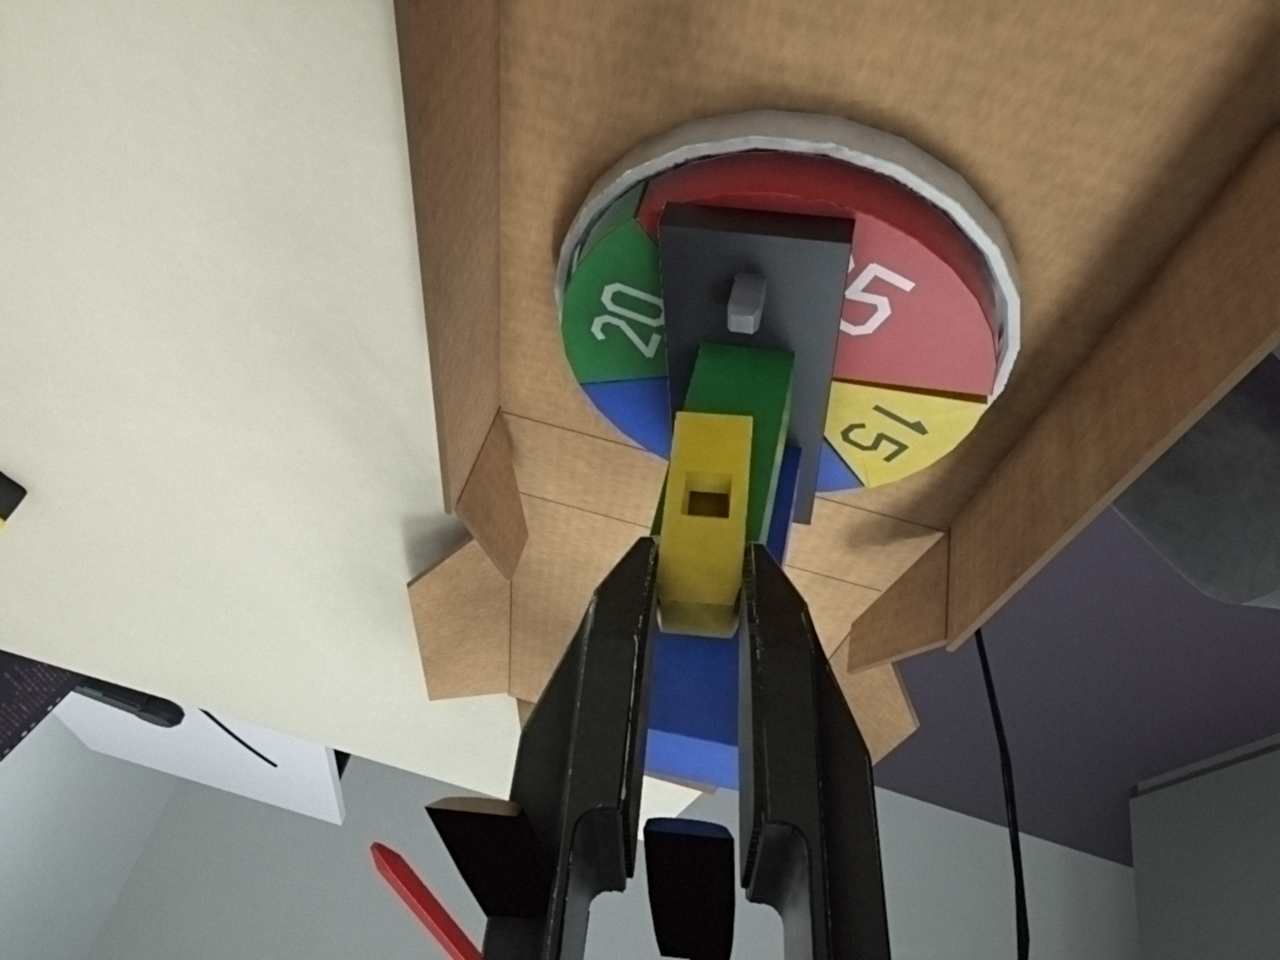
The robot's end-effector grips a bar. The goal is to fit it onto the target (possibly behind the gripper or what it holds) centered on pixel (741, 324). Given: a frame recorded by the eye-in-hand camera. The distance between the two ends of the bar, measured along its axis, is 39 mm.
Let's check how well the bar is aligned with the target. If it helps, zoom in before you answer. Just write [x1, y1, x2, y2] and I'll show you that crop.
[510, 230, 890, 610]
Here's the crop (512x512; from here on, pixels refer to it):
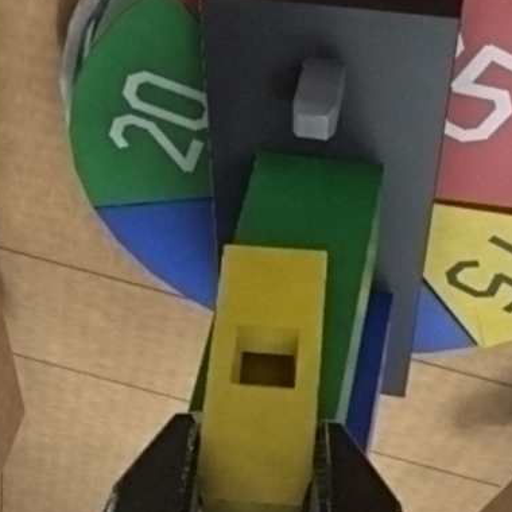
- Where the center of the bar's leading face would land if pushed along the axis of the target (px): (311, 125)
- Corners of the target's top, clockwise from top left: (293, 111), (330, 116), (329, 142), (293, 138)
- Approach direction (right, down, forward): [0.23, -0.80, 0.56]
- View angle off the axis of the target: 45°
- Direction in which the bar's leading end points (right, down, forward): [0.12, -0.81, 0.58]
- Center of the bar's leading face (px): (274, 278)
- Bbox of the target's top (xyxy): [293, 111, 330, 142]
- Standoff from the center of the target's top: 30.8 mm
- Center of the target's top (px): (311, 127)

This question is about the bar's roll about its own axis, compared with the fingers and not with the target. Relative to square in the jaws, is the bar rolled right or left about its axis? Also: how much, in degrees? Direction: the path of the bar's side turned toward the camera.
Left, 1°

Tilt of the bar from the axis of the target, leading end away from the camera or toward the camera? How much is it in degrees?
Away, 1°

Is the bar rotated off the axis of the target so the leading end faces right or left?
Left

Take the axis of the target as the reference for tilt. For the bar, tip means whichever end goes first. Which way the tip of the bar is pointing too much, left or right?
It points too much to the left.
